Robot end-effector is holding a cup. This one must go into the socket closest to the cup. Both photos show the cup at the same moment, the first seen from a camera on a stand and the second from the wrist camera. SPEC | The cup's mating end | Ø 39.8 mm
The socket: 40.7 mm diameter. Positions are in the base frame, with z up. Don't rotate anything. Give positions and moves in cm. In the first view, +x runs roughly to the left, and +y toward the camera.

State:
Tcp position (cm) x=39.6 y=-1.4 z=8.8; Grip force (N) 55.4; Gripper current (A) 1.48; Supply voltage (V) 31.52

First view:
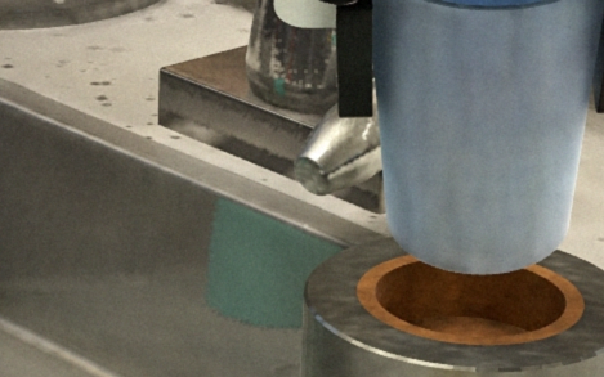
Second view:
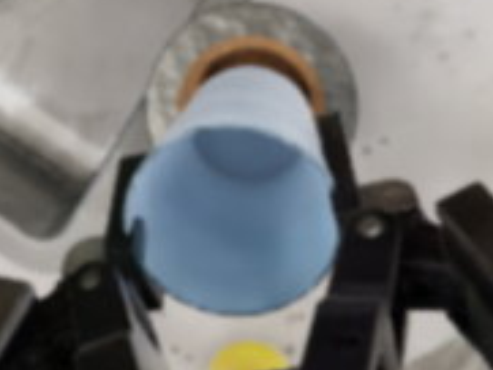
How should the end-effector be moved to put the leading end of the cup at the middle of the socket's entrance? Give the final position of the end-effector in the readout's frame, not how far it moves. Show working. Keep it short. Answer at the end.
Now at x=39.6 y=-1.4 z=8.8
Move by x=0.0 y=-0.4 z=-1.9
x: 39.6 + 0.0 = 39.6
y: -1.4 - 0.4 = -1.8
z: 8.8 - 1.9 = 6.9
Final answer: x=39.6 y=-1.8 z=6.9

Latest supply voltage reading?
31.52 V

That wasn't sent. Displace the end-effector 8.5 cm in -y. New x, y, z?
x=39.6 y=-9.9 z=8.8
